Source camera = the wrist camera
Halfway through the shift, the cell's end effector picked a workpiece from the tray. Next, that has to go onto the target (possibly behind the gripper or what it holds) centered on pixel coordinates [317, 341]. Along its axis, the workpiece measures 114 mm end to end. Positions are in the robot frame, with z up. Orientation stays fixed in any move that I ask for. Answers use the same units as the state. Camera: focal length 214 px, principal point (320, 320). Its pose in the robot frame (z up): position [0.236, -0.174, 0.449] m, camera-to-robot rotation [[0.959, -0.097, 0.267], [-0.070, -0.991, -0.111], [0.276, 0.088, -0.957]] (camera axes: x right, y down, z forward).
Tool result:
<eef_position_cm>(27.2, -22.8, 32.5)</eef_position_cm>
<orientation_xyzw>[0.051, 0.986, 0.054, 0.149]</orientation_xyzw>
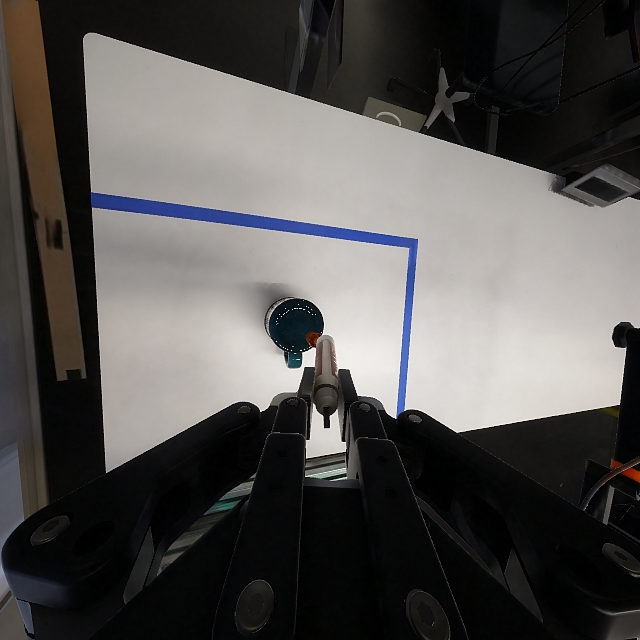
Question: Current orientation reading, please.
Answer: [0.051, 0.986, 0.054, 0.149]
